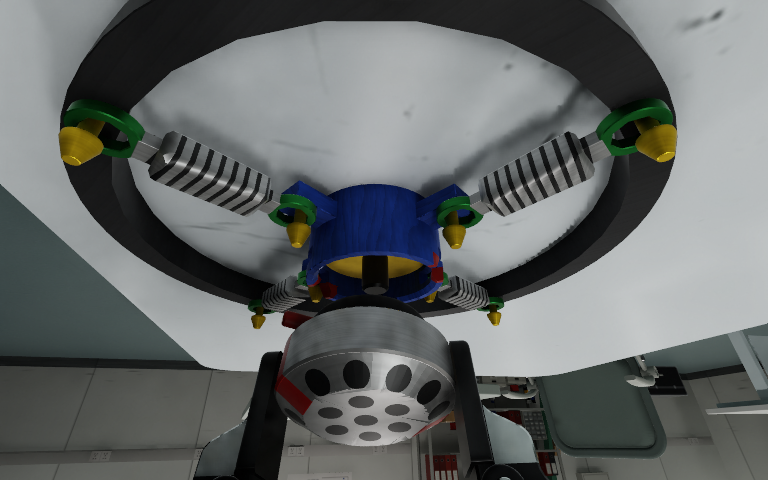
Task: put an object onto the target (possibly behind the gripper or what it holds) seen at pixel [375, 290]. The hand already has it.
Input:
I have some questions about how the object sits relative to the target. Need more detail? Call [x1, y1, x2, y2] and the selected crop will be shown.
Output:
[270, 190, 530, 450]
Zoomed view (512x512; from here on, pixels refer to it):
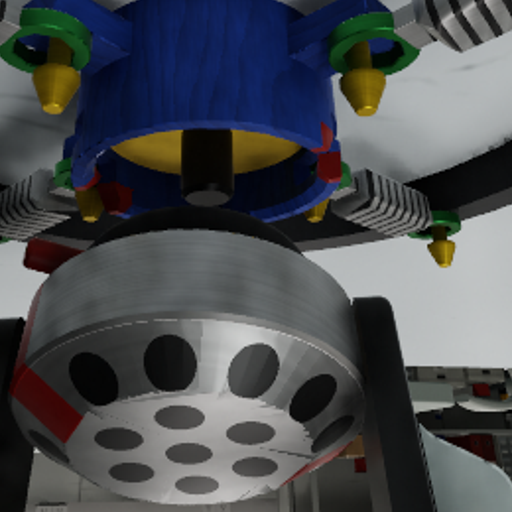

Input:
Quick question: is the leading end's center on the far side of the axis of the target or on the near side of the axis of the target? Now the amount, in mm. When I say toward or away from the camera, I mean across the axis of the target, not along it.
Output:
Near side, 0.2 mm

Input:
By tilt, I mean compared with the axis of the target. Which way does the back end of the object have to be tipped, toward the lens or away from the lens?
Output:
Away from the lens

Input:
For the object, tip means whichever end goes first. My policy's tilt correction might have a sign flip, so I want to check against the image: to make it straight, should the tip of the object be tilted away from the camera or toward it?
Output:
The tip should be tilted toward the camera.
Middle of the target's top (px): (207, 198)
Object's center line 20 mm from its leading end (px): (191, 370)
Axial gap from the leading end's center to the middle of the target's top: 18.3 mm
